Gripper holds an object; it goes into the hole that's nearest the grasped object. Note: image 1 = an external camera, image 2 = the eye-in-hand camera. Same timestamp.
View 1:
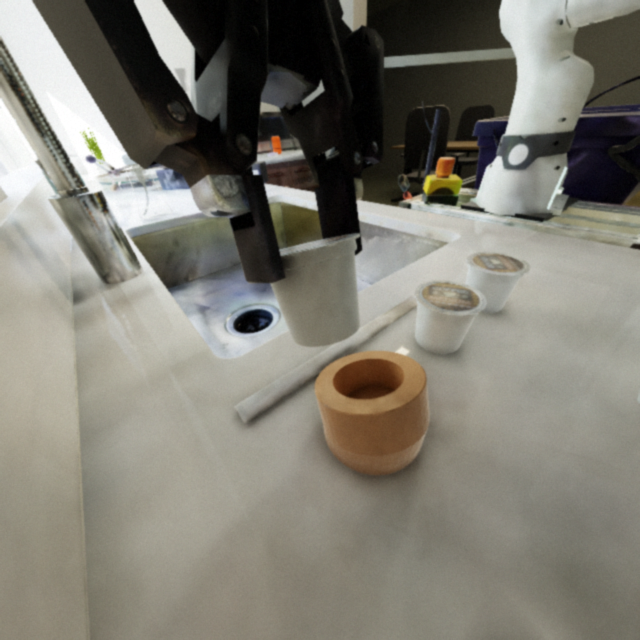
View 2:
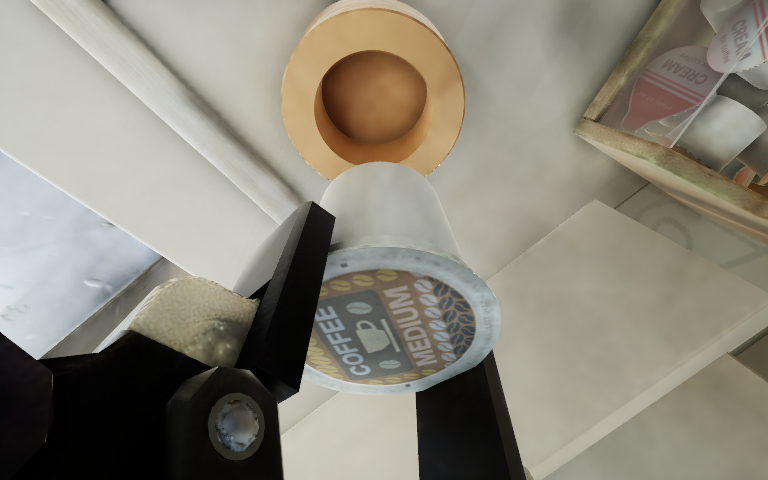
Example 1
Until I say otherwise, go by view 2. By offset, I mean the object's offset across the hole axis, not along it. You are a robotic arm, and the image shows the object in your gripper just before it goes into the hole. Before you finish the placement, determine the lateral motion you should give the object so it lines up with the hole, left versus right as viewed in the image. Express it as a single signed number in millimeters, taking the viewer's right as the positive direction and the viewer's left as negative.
-3 mm
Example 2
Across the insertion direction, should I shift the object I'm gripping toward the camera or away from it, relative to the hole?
I should shift it toward the camera.
